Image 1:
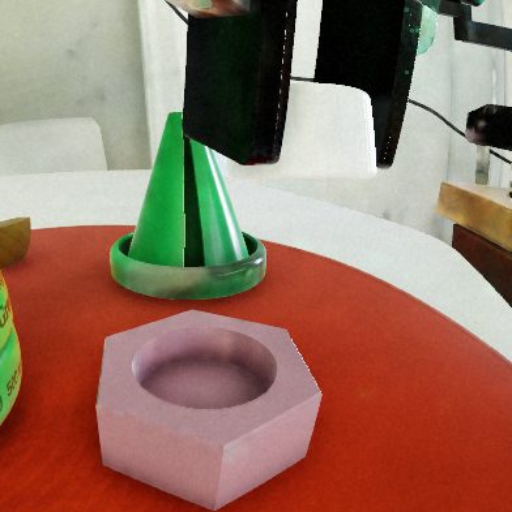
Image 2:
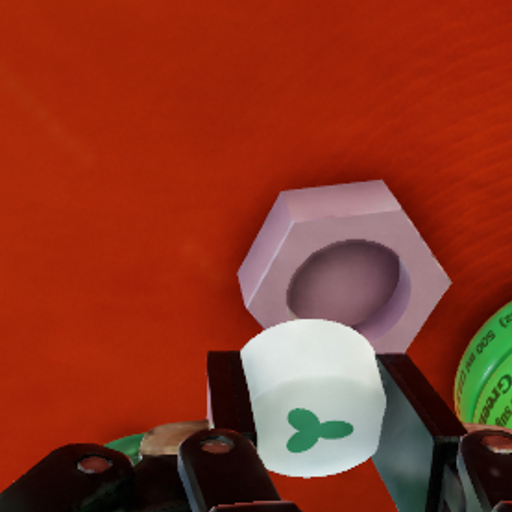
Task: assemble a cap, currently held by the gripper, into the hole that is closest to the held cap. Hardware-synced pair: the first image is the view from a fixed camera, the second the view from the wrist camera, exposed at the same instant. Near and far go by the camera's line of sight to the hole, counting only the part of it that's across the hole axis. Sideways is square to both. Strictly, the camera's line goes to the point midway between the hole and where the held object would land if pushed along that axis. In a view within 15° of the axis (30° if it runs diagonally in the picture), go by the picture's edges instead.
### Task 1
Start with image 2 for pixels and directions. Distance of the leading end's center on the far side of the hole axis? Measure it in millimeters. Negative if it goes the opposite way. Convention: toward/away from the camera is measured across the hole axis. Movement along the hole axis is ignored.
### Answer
-12.1
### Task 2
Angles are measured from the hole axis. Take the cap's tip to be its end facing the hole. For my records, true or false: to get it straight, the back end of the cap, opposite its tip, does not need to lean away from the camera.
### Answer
True
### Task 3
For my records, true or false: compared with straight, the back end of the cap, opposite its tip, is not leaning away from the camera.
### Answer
False
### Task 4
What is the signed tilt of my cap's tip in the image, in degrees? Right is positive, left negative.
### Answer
5°
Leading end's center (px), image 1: (301, 177)
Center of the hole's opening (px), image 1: (205, 362)
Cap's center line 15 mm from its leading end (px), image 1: (295, 102)
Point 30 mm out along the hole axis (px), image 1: (207, 229)
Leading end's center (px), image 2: (303, 371)
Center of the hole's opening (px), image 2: (348, 295)
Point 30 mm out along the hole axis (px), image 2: (379, 363)
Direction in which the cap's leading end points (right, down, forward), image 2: [0.01, -0.60, 0.80]
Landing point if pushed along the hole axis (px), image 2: (274, 280)
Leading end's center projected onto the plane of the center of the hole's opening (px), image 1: (285, 350)
